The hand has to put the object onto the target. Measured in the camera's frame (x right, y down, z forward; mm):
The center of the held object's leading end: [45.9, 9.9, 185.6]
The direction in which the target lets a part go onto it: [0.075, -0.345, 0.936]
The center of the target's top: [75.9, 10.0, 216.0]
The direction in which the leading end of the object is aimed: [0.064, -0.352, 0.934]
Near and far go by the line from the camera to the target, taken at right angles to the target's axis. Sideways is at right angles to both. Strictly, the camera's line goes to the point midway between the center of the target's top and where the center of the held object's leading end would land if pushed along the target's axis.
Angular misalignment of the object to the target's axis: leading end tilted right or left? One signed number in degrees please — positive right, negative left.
0
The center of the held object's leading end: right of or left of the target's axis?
Left
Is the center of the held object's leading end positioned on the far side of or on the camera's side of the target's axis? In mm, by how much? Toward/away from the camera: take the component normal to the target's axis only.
23.3 mm to the camera's side
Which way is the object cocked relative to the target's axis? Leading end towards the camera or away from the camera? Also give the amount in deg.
1° towards
